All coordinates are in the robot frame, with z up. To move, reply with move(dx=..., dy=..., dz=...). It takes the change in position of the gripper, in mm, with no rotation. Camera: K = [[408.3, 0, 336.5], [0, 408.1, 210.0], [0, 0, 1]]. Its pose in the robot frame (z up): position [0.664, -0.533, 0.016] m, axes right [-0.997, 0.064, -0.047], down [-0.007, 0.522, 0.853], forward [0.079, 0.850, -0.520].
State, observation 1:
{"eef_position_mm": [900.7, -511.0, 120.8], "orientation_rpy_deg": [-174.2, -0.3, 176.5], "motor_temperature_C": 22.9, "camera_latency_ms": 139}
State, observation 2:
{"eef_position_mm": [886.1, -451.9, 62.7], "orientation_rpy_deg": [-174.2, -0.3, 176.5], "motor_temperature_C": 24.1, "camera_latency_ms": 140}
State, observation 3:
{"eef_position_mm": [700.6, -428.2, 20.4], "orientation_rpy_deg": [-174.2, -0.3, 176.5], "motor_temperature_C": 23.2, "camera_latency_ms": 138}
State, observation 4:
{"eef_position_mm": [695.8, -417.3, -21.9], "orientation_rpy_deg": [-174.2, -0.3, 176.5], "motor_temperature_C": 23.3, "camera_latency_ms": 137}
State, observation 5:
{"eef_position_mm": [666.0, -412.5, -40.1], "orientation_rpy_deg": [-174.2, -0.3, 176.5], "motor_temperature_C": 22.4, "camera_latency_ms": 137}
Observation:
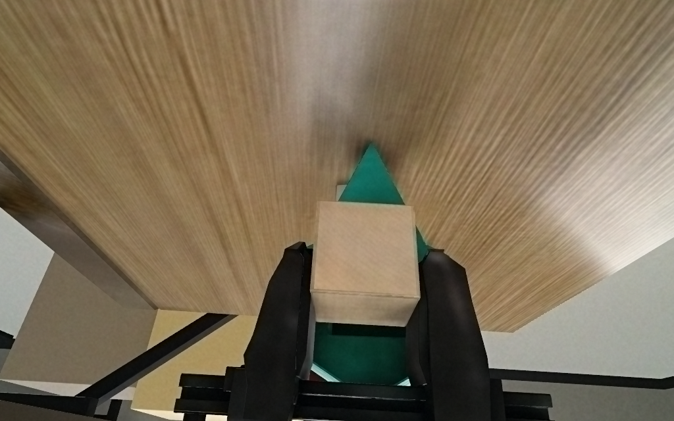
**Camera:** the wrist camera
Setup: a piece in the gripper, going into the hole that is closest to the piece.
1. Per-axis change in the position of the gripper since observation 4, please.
[-29.8, 4.8, -18.2]
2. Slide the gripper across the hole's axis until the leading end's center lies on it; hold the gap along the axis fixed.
move(dx=-3.1, dy=0.0, dz=-1.7)
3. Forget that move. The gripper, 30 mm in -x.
move(dx=-30.0, dy=0.0, dz=0.0)
